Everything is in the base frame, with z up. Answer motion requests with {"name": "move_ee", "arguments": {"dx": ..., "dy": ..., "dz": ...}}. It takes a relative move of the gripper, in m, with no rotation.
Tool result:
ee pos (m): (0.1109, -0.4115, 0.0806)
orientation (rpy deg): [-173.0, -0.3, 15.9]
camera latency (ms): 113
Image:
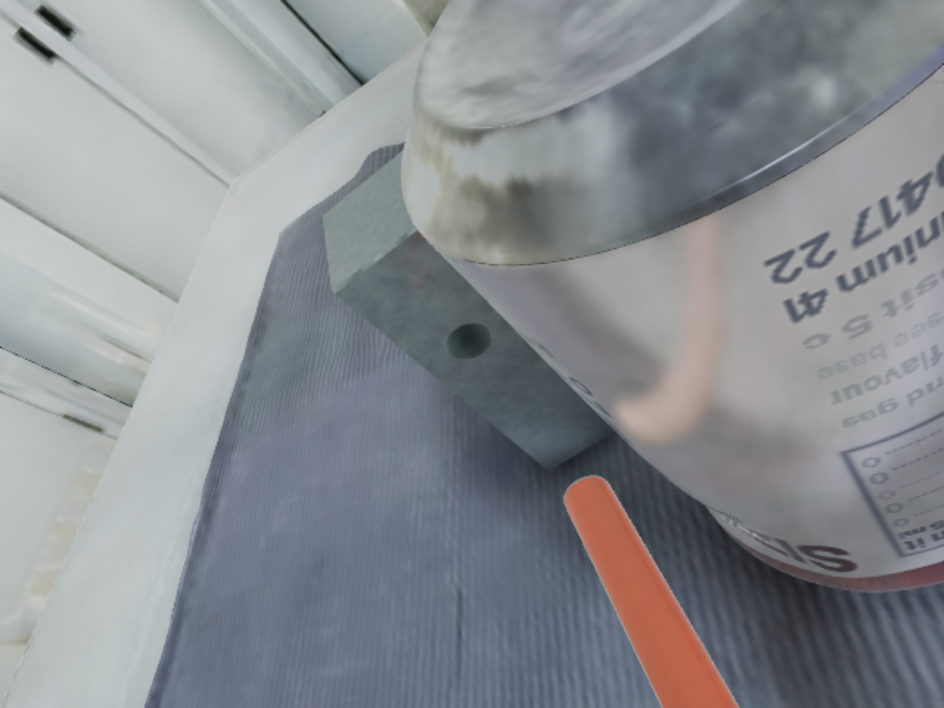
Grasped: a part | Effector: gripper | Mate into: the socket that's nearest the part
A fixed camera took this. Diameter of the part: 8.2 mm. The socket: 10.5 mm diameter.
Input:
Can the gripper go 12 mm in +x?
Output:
{"name": "move_ee", "arguments": {"dx": 0.0120, "dy": 0.0000, "dz": 0.0000}}
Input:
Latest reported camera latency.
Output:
113 ms
